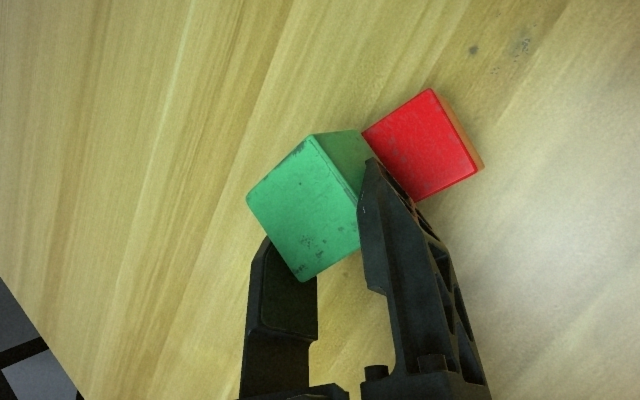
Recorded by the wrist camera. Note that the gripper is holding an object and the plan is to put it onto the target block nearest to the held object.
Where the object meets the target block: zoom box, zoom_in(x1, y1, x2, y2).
zoom_in(150, 0, 540, 390)
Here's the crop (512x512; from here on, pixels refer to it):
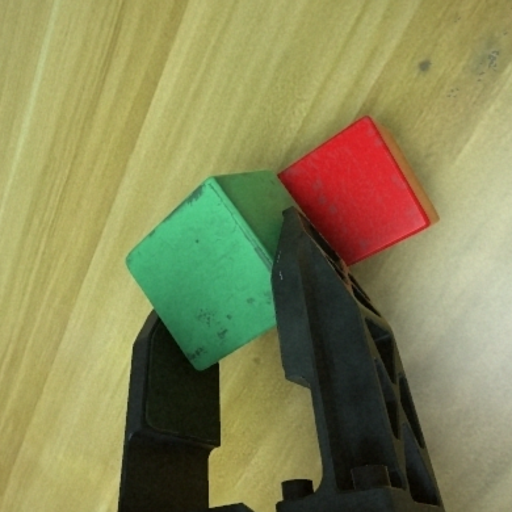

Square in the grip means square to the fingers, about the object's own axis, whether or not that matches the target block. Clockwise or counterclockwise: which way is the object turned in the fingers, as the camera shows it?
counterclockwise

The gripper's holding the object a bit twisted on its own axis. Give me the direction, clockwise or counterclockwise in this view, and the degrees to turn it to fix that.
Clockwise, 7°
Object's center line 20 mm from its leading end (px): (236, 264)

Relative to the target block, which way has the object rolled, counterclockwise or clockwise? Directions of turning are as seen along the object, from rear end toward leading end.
Counterclockwise

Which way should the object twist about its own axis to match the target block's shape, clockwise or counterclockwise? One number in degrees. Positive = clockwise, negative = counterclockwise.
6
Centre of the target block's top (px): (341, 201)
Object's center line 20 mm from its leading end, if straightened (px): (234, 257)
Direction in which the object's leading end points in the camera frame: [0.48, -0.23, 0.85]

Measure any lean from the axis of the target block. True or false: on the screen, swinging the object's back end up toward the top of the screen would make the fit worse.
False

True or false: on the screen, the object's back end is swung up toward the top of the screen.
False

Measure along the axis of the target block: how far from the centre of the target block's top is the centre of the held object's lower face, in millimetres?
Hard to tell when looking along the axis: about 0 to 11 mm. A look from the side would settle it.

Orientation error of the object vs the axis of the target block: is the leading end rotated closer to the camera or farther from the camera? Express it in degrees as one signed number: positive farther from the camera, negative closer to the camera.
0

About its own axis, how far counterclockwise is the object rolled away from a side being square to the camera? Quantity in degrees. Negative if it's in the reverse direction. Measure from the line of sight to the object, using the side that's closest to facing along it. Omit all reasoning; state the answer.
9
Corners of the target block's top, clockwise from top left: (264, 181), (367, 111), (433, 225), (317, 282)
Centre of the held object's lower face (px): (262, 250)

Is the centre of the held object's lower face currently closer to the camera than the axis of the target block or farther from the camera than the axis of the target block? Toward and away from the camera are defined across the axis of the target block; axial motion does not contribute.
Farther

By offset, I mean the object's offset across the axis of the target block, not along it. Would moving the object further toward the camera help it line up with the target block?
Yes
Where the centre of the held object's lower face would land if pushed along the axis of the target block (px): (271, 248)
